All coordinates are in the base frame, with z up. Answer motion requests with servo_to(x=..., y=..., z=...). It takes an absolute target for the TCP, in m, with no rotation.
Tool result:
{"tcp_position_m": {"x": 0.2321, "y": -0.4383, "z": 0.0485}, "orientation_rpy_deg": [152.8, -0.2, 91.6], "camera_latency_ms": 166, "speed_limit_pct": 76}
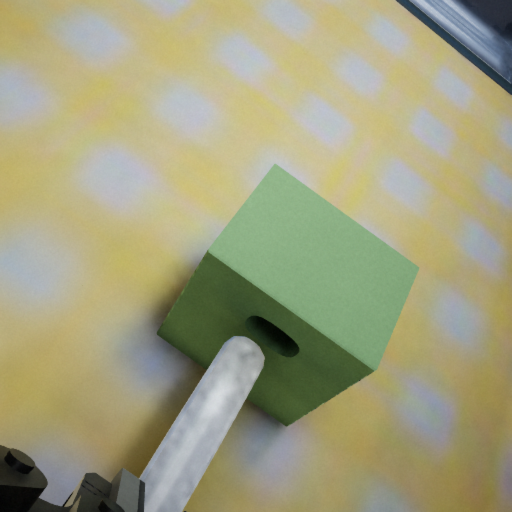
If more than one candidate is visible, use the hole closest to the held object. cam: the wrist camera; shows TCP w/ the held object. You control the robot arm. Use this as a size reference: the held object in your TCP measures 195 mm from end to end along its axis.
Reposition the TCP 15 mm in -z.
servo_to(x=0.2321, y=-0.4383, z=0.0335)
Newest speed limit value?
76%
